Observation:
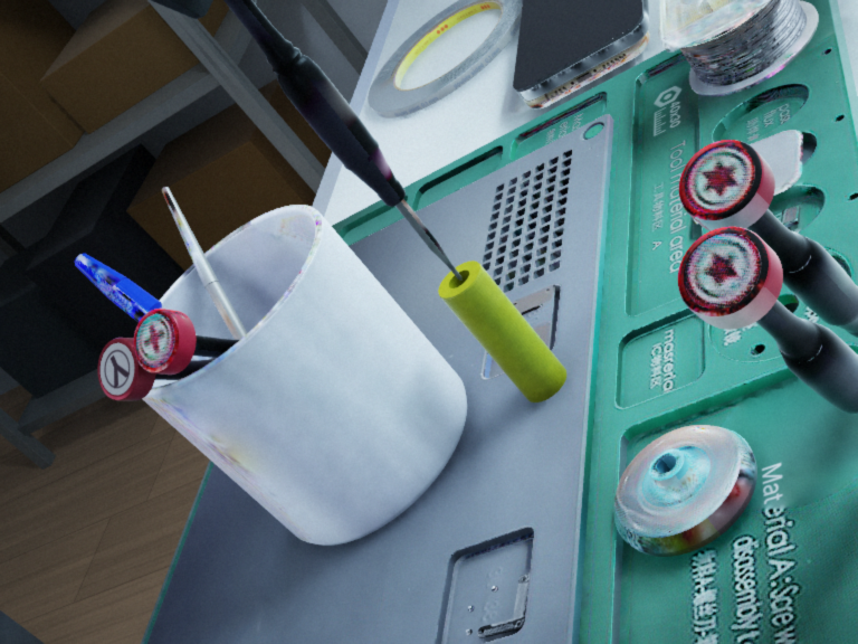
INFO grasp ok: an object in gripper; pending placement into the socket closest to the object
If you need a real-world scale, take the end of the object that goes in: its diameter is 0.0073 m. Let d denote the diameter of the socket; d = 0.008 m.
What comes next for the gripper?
Move the object 5 mm away from the camera. Then guide it straight in.
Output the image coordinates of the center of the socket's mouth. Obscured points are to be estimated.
x=459, y=279
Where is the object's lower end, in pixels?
x=461, y=280
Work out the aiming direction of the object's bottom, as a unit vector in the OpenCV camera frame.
[0.57, 0.69, 0.44]
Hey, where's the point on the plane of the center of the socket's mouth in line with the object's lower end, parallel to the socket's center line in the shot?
x=464, y=283
